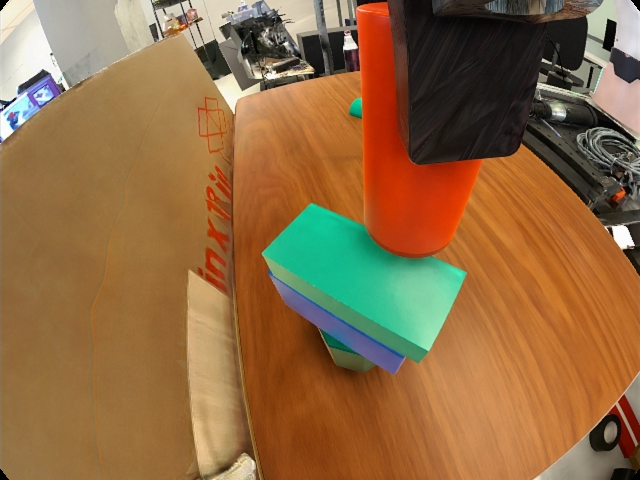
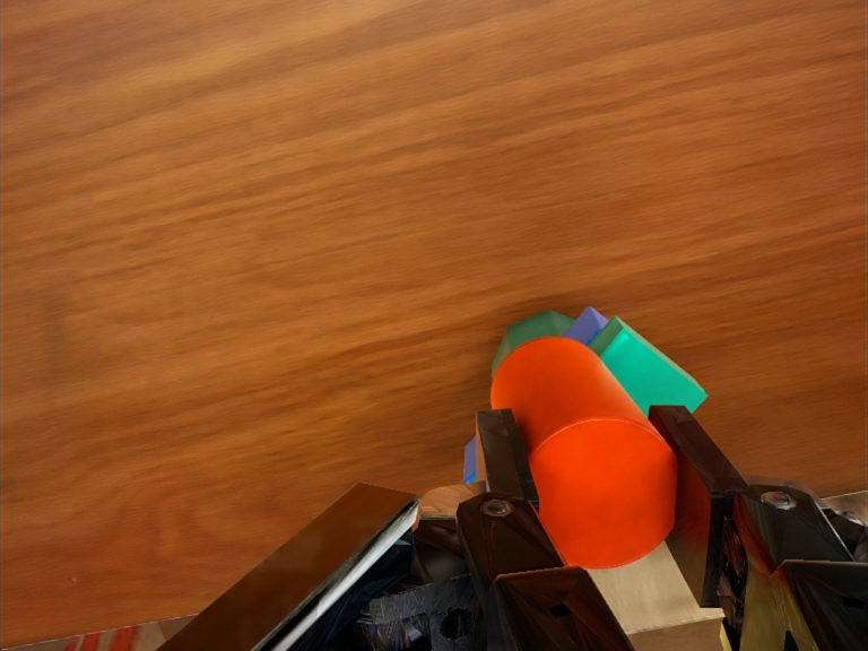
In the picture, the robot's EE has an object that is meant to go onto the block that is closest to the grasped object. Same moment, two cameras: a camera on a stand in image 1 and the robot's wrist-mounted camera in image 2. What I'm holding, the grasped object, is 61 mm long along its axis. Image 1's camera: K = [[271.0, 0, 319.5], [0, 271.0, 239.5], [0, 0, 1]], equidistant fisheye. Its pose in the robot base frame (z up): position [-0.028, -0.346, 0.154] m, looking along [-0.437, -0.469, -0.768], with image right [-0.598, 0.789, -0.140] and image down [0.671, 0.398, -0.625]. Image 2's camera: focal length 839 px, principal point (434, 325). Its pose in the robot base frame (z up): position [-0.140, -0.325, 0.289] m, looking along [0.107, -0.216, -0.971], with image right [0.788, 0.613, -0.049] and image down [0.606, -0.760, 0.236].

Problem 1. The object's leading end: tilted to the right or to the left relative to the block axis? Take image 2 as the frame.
Left

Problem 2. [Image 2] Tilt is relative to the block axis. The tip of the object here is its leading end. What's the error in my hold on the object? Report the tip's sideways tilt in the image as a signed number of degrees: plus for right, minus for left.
-3°

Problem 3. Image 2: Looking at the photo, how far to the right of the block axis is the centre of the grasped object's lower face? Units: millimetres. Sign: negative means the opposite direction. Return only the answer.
-4.8

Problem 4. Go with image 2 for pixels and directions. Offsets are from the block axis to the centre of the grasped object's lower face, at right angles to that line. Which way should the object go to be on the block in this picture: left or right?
right

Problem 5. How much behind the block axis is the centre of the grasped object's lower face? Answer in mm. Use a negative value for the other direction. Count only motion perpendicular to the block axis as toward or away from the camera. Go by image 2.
-19.5
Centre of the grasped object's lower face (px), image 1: (409, 219)
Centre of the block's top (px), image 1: (360, 263)
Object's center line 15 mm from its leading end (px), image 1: (416, 184)
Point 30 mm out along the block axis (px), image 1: (357, 187)
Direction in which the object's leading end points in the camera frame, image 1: [0.12, 0.58, 0.80]
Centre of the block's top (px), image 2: (587, 449)
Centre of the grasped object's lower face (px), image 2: (550, 393)
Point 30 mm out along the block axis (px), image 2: (604, 500)
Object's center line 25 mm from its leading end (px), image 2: (566, 428)
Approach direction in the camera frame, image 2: [0.05, -0.24, 0.97]
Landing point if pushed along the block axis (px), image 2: (548, 386)
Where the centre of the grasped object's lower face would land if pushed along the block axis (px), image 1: (407, 231)
